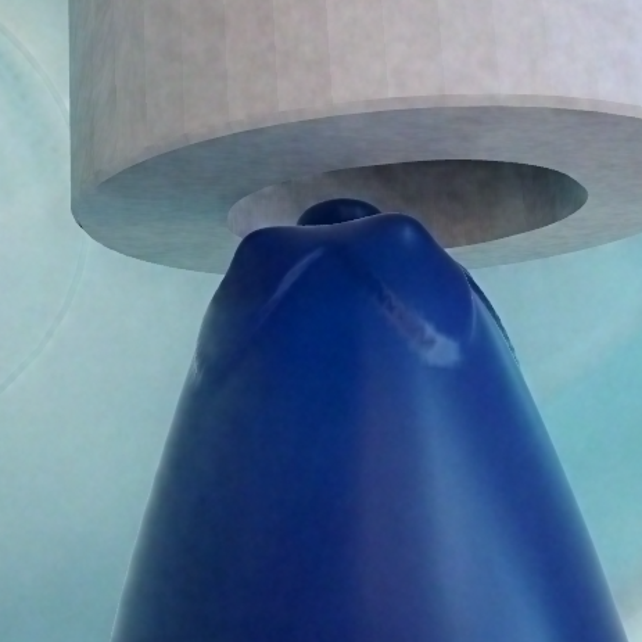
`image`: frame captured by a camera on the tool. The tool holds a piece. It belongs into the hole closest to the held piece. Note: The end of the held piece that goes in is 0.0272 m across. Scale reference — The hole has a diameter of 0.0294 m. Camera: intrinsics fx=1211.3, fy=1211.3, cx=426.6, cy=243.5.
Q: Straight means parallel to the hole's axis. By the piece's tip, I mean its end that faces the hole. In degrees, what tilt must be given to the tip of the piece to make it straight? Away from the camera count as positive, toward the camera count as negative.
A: -14.2°
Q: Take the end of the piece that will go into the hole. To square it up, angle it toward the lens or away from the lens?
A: Toward the lens
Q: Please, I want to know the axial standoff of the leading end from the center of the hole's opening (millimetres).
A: 0
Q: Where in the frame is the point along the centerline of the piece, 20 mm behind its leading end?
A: (356, 459)
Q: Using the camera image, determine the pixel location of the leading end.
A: (340, 210)
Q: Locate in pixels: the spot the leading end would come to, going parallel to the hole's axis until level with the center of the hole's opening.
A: (339, 205)
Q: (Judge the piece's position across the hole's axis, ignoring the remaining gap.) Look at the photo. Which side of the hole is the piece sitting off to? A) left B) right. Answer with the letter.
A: A
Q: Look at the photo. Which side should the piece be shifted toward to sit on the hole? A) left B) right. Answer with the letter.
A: B
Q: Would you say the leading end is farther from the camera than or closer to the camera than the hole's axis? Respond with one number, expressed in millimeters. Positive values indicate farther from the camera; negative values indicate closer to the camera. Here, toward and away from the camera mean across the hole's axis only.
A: -4
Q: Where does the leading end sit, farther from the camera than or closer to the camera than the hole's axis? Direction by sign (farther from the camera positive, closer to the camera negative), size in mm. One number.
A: -4
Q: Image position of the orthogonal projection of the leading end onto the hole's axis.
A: (407, 218)
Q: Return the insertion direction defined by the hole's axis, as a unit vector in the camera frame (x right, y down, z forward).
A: [-0.08, -0.97, 0.22]
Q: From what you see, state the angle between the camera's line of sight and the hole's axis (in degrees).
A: 75.7
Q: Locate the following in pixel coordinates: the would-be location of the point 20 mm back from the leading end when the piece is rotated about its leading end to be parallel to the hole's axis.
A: (356, 471)
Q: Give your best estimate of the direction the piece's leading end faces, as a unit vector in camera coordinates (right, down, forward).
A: [-0.09, -0.89, 0.45]
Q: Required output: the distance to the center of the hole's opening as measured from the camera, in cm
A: 9.9 cm
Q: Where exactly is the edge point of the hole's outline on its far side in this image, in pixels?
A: (405, 252)
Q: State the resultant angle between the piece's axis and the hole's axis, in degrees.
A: 14.2
